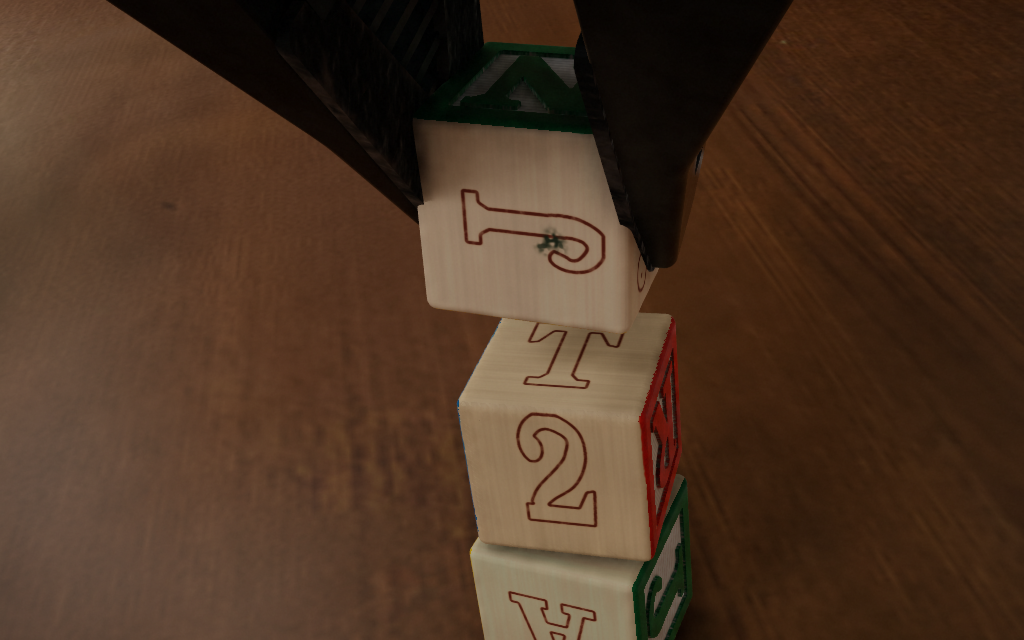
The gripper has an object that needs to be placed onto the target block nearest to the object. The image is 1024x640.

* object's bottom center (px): [555, 273]
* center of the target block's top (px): [568, 354]
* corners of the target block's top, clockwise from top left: [505, 302], [676, 310], [643, 415], [452, 401]
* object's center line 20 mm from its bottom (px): [551, 150]
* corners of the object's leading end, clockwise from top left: [495, 217], [677, 237], [629, 340], [424, 311]
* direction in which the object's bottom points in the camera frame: [0.05, 0.85, 0.53]
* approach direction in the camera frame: [0.11, 0.85, 0.52]
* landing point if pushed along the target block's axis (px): [567, 377]
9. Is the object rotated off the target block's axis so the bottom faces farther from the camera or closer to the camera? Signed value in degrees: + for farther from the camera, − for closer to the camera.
1
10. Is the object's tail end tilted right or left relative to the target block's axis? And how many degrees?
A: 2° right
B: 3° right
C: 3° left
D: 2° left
B
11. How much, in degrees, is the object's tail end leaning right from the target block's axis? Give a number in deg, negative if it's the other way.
3
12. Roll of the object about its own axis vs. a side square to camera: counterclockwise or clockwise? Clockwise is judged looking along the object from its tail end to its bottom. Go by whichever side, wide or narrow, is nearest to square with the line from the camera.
clockwise
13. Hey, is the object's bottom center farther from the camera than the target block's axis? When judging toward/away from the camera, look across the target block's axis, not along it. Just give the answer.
no
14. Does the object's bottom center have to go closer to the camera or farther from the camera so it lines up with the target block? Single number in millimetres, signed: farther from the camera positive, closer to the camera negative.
6.7
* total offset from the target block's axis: 6.7 mm
